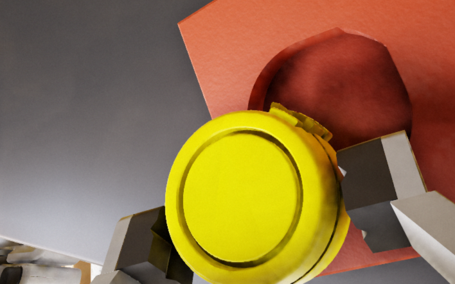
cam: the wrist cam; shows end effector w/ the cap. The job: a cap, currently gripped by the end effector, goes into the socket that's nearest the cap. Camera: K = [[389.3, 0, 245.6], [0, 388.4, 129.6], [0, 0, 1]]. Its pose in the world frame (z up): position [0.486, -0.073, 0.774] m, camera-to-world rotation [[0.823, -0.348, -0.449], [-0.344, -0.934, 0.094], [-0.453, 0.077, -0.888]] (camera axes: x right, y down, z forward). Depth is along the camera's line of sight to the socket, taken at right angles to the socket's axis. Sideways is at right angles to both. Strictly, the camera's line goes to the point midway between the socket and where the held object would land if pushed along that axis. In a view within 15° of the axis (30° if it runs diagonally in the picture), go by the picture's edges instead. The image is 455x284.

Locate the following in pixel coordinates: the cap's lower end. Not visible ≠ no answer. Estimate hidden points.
[269, 196]
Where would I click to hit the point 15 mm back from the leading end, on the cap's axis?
[244, 192]
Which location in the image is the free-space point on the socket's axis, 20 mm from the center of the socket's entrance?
[298, 120]
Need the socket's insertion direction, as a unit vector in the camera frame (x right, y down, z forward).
[0.45, -0.08, 0.89]
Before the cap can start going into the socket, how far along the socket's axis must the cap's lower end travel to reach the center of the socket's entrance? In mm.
9.9 mm
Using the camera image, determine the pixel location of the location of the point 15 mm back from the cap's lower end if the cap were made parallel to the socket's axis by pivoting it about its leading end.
[243, 211]
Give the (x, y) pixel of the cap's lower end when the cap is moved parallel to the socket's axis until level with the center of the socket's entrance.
[283, 188]
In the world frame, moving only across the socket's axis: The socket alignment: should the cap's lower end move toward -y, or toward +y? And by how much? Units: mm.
+y, 15.0 mm
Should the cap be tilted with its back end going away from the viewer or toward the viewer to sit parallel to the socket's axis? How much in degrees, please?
Away, 7 degrees
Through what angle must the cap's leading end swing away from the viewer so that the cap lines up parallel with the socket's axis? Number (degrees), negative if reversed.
-7
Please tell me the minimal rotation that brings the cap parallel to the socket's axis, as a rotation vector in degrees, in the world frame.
[16, -6, 0]
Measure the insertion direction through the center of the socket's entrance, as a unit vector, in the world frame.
[0.00, 0.00, -1.00]
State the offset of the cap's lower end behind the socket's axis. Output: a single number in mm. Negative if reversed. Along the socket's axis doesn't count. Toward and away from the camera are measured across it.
19.1
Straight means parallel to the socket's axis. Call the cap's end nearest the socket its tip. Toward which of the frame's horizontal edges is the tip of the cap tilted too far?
Toward the bottom edge
